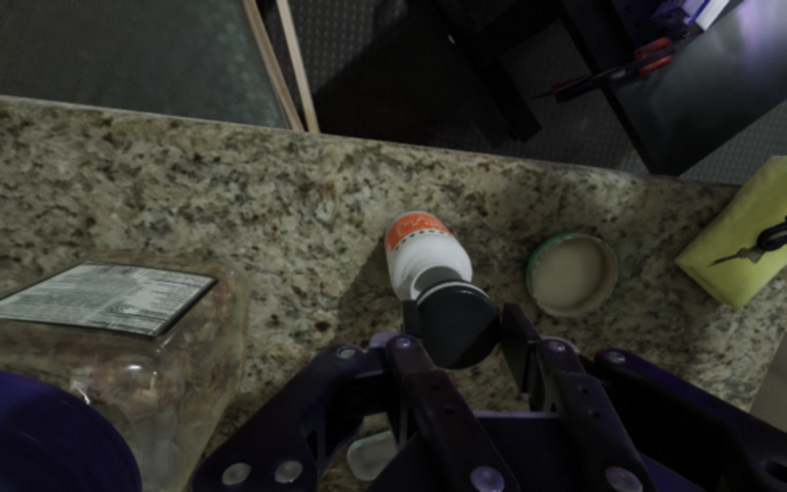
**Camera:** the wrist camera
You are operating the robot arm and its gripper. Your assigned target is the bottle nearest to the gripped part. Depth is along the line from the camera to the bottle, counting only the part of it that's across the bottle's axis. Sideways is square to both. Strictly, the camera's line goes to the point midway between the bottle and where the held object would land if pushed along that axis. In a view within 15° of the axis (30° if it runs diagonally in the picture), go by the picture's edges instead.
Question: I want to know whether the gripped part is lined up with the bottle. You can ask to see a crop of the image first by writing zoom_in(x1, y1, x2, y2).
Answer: zoom_in(370, 240, 510, 380)
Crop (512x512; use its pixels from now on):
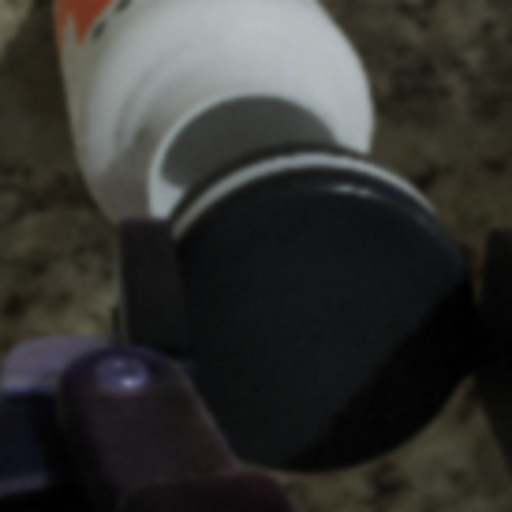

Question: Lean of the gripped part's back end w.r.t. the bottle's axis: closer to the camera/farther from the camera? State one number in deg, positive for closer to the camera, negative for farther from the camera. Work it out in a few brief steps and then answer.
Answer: If it were straight, the gripped part would be seen about 30° from end-on
It's seen about 26° from end-on
Its back end leans 30 - 26 = 4° closer to the camera, so its leading end points farther from the camera
Answer: 4

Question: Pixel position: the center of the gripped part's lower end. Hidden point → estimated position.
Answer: [297, 285]

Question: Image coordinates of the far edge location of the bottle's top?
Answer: [292, 270]

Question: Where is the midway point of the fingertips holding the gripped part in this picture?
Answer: [312, 293]

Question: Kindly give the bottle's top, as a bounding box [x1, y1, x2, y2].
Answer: [148, 87, 354, 280]

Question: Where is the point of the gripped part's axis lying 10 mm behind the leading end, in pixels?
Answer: [311, 318]

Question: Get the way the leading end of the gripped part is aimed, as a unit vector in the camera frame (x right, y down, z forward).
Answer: [-0.03, -0.23, 0.97]

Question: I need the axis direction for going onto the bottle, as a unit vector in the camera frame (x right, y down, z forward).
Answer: [-0.07, -0.28, 0.96]

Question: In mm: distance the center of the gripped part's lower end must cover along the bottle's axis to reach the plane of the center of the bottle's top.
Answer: 28.8 mm

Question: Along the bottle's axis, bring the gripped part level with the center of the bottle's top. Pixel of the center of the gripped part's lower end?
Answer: [255, 196]
